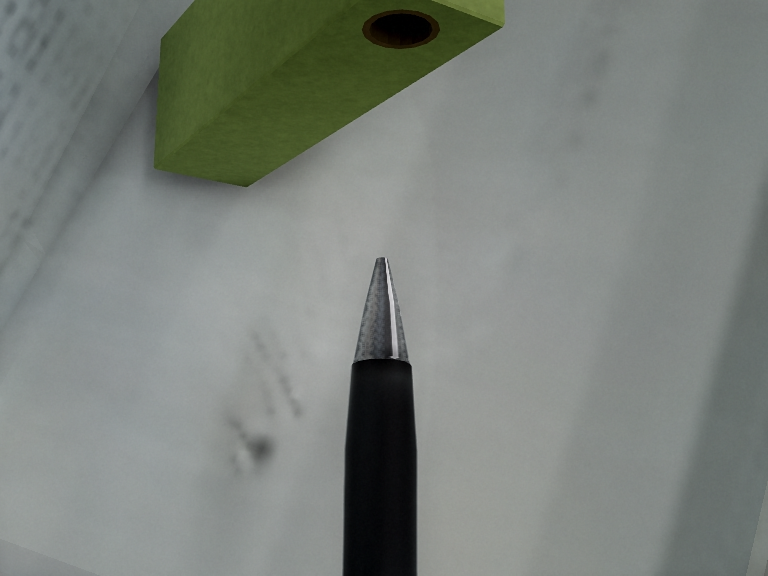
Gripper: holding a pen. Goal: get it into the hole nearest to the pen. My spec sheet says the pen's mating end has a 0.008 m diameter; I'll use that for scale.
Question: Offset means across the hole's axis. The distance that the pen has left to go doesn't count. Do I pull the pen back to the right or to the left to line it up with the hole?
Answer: right
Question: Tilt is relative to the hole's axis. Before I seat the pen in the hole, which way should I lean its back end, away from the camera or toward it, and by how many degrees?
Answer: Away from the camera, by 7 degrees.
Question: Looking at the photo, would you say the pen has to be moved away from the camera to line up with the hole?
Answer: No
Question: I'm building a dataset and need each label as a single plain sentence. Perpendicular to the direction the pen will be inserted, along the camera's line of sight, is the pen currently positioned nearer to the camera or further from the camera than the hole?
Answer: It is positioned further from the camera.
